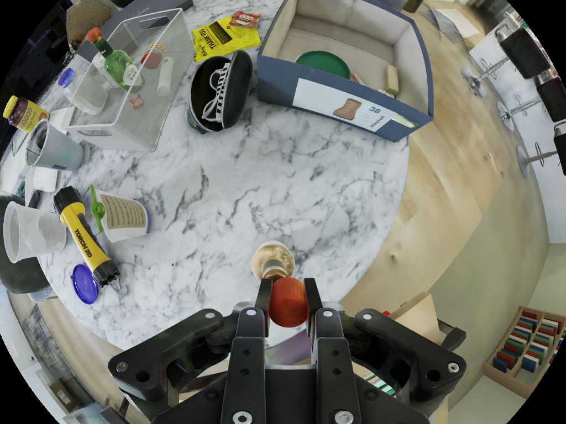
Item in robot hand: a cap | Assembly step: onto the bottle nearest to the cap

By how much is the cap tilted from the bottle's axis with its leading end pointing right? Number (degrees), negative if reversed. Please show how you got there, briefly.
Leading end at (288, 292)
20 mm back along its center line: (288, 310)
If it were straight, that would be at (292, 302)
The difference has a component of 5.4 px left
At about 1.8 px/mm, that's 5.4 / 1.8 = 3.0 mm
Its rear end leans asin(3.0 / 20) = 9° that way, so its leading end points right
Answer: 9
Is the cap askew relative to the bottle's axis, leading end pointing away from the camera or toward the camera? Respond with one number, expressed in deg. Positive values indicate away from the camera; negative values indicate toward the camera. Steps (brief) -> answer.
Leading end at (288, 292)
20 mm back along its center line: (288, 310)
If it were straight, that would be at (292, 302)
The difference has a component of 7.1 px away from the camera
At about 1.62 px/mm, that's 7.1 / 1.62 = 4.4 mm
Its rear end leans asin(4.4 / 20) = 13° that way, so its leading end points toward the camera
Answer: -13
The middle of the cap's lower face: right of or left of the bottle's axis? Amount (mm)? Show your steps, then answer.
Leading end at (288, 292), bottle at (276, 286)
Gap along the axis ≈ 16.2 mm
Pushed straight on, it lands at (286, 285)
Its miss has a component of 9.8 px right
Scale that way ≈ 1.4 px/mm
Offset = 9.8 / 1.4 = 7.0 mm
Answer: right, 7.0 mm
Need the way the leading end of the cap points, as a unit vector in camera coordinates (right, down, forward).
[0.03, -0.17, 0.98]
